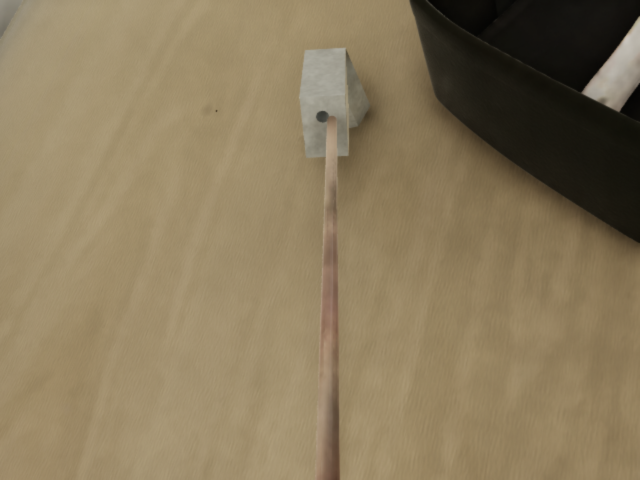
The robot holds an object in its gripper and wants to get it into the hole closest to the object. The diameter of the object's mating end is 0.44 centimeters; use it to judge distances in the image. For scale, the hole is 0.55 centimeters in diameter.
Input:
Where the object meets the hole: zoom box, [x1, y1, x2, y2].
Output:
[290, 90, 390, 190]
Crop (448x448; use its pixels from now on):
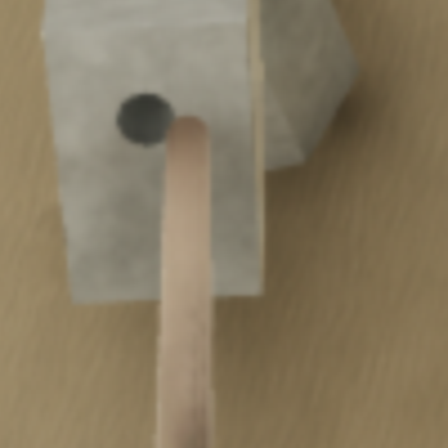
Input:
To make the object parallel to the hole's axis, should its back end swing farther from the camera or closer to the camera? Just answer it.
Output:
closer
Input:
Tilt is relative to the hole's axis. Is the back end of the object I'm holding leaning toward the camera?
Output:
No.
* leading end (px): (188, 128)
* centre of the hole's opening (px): (146, 119)
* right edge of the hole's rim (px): (176, 121)
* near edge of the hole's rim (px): (147, 92)
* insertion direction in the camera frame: [0.03, -0.65, 0.76]
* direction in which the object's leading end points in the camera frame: [0.02, -0.74, 0.67]
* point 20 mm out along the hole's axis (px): (139, 235)
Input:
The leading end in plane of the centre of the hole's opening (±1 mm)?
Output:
yes
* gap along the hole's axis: 0.0005 m
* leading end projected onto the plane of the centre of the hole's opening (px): (188, 125)
